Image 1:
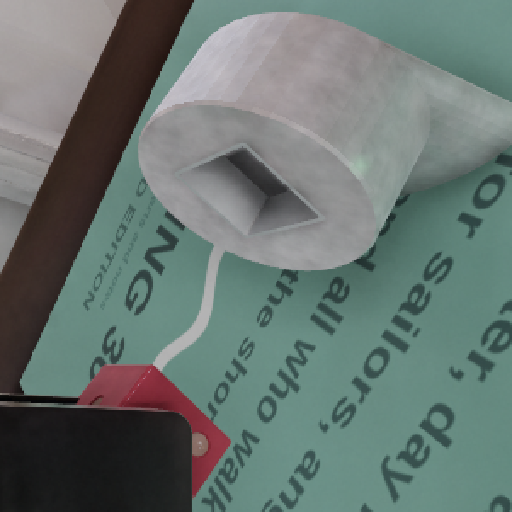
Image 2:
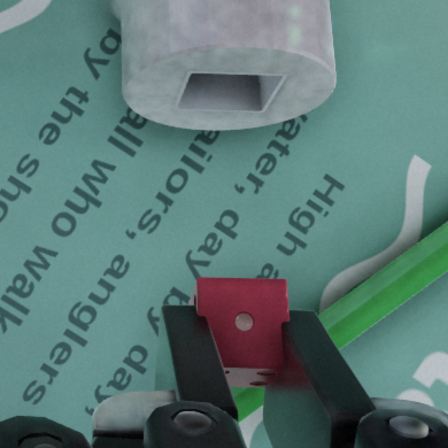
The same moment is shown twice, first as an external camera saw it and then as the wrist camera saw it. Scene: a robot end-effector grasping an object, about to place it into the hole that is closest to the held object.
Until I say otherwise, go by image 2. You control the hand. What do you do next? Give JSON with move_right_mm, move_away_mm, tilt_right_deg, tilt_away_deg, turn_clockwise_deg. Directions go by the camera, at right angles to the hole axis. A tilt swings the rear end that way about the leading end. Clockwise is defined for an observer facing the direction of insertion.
{"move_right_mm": 0.4, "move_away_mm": -5.4, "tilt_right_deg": 0, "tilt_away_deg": 6, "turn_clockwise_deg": 3}
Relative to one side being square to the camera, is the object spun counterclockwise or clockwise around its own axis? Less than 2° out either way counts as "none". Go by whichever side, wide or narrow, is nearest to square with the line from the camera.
clockwise
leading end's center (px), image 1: (164, 399)
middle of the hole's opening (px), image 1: (244, 194)
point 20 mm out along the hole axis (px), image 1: (182, 296)
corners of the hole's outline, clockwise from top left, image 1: (178, 174), (243, 145), (320, 217), (245, 236)
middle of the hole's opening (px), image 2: (228, 92)
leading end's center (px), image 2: (235, 290)
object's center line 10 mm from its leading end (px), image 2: (238, 349)
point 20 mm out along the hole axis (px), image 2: (233, 201)
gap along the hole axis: 34.1 mm
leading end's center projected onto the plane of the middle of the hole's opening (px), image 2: (226, 104)
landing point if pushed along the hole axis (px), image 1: (272, 216)
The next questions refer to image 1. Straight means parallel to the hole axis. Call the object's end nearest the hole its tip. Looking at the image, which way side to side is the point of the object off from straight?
Right
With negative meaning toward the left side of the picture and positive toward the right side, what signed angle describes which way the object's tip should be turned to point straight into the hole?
-5°
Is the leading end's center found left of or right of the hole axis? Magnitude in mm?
right, 5.1 mm
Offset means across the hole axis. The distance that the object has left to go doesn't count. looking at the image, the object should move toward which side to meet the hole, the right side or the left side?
the left side
